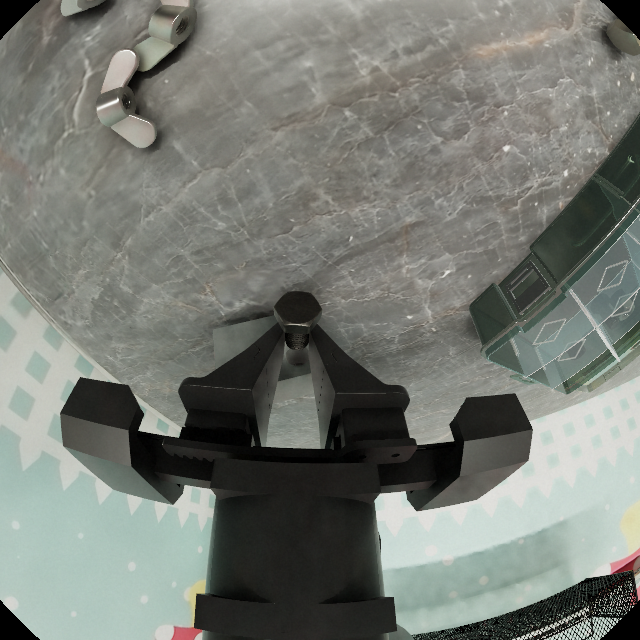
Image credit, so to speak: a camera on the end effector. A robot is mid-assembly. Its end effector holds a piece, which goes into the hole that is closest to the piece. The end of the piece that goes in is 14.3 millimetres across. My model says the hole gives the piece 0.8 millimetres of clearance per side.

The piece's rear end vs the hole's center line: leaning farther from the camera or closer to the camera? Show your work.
Leading end at (296, 341)
30 mm back along its center line: (298, 311)
If it were straight, that would be at (293, 305)
The difference has a component of 5.4 px closer to the camera
At about 1.36 px/mm, that's 5.4 / 1.36 = 4.0 mm
Its rear end leans asin(4.0 / 30) = 8° that way, so its leading end points farther from the camera
Answer: closer
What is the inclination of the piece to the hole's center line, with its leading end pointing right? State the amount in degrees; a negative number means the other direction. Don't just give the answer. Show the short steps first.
Leading end at (296, 341)
30 mm back along its center line: (298, 311)
If it were straight, that would be at (293, 305)
The difference has a component of 4.2 px right
At about 1.93 px/mm, that's 4.2 / 1.93 = 2.2 mm
Its rear end leans asin(2.2 / 30) = 4° that way, so its leading end points left
Answer: -4
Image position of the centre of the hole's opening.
(297, 355)
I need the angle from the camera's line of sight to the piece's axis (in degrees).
31°
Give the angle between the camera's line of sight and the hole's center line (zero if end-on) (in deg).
36°
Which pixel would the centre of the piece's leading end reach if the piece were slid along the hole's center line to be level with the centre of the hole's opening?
(298, 356)
